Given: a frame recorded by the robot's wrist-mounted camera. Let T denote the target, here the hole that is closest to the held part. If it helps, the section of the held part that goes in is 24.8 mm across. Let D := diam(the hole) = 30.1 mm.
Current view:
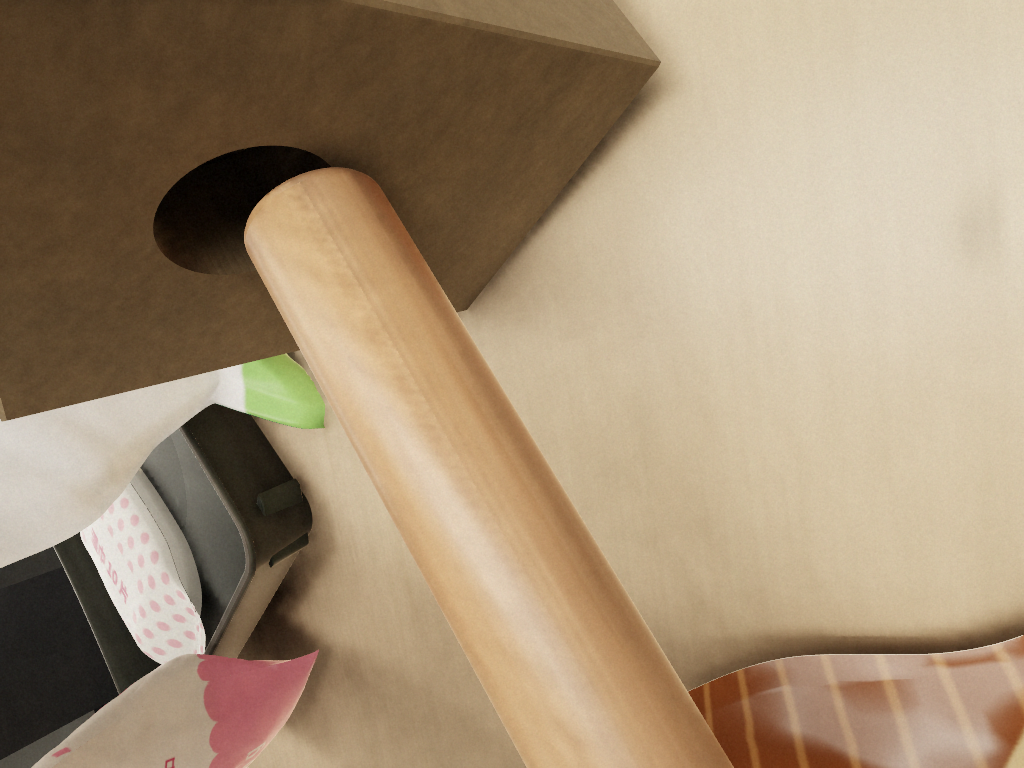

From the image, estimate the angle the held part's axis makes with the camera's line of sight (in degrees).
57
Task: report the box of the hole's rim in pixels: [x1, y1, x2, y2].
[153, 145, 340, 274]
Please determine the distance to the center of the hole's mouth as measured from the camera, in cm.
10.7 cm
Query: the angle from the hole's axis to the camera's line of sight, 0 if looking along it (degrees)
54
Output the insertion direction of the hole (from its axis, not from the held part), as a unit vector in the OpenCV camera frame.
[-0.51, -0.83, 0.20]
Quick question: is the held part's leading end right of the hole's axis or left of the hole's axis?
Right
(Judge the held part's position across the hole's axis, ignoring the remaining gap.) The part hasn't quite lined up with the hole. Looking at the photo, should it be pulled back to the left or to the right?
It should be pulled back to the left.
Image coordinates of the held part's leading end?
(312, 214)
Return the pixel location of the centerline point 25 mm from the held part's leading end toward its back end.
(381, 334)
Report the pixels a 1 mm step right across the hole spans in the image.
6.3
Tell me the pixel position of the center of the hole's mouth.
(255, 216)
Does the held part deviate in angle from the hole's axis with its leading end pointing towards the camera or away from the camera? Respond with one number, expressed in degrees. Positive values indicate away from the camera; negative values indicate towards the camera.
-1
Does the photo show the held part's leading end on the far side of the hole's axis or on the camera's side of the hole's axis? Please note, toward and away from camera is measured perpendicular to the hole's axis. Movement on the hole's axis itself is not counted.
Far side
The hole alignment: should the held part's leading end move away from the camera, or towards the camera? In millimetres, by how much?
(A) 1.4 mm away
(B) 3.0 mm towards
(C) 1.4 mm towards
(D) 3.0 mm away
B
